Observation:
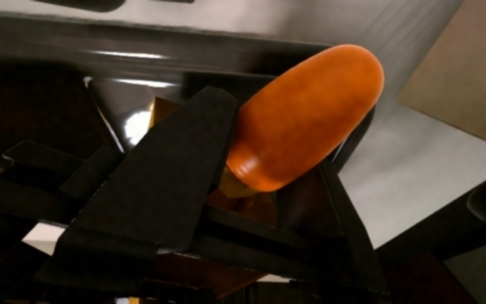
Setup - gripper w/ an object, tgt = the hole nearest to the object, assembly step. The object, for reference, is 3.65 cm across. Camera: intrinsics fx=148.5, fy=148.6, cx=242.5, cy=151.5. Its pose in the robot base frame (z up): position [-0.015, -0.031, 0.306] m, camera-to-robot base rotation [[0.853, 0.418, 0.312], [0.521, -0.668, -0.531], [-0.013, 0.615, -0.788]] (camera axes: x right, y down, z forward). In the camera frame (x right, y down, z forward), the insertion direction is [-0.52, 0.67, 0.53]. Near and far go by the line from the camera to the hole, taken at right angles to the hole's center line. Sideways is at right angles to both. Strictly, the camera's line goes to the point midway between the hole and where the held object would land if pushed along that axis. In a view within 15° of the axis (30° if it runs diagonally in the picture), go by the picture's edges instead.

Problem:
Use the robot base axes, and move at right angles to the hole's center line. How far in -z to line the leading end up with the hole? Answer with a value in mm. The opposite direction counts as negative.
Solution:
3.0

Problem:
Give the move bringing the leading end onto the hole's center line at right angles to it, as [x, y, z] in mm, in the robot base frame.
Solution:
[0.9, 0.0, -3.0]

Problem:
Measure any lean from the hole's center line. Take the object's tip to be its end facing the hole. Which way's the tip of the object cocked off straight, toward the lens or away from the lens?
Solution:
Away

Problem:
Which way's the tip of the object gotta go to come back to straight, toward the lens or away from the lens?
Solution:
Toward

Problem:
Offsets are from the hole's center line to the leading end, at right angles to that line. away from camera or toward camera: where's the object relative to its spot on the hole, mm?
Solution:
toward camera, 3.1 mm

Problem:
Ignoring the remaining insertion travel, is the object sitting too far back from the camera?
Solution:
No.

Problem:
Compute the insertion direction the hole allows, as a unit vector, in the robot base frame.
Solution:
[0.00, -1.00, 0.00]

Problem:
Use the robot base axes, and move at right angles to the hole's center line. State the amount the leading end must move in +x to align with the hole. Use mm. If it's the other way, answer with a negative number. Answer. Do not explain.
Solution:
0.9
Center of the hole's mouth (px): [227, 177]
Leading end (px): [234, 170]
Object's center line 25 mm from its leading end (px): [262, 147]
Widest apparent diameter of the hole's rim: 71 px
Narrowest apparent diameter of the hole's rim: 50 px
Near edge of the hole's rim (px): [208, 201]
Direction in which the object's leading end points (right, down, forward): [-0.52, 0.47, 0.71]
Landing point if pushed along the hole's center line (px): [225, 181]
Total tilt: 15°
